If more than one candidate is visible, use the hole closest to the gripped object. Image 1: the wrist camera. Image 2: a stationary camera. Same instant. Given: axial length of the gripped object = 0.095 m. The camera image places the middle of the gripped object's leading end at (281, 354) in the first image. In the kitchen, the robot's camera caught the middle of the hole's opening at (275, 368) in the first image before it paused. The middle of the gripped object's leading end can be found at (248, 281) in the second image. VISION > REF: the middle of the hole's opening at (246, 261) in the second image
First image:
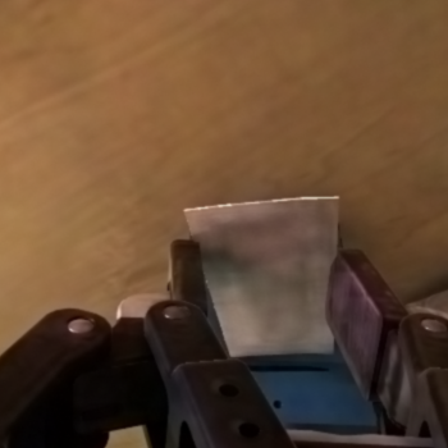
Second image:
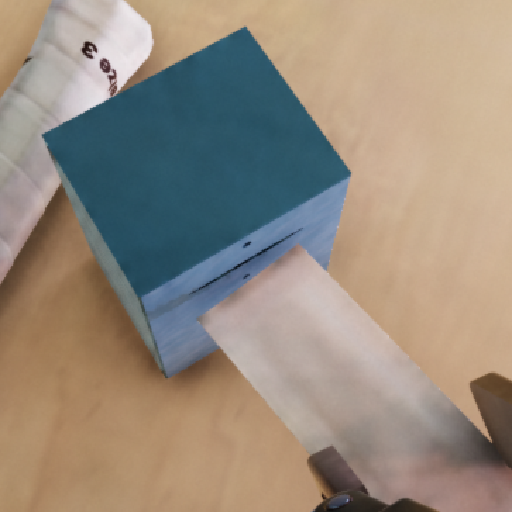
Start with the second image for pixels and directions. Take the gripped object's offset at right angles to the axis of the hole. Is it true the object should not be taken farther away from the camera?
Yes
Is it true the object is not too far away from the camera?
No
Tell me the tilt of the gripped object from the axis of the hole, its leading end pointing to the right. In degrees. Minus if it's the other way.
-8
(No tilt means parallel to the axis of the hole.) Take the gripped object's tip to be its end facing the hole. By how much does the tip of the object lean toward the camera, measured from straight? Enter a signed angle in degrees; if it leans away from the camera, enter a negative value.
-12°
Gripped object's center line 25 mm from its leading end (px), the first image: (276, 325)
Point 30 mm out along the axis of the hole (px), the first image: (278, 316)
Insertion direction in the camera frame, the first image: [0.10, 0.75, 0.66]
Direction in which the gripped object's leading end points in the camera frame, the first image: [0.23, 0.57, 0.79]
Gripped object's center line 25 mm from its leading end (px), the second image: (305, 345)
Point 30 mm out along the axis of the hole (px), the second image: (306, 353)
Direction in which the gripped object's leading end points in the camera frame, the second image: [-0.59, -0.62, 0.52]
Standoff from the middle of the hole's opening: 4.3 mm
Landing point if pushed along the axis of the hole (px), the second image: (240, 268)
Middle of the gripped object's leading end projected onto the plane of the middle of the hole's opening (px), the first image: (280, 361)
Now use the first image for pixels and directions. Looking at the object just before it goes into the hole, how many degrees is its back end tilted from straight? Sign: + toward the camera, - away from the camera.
+14°
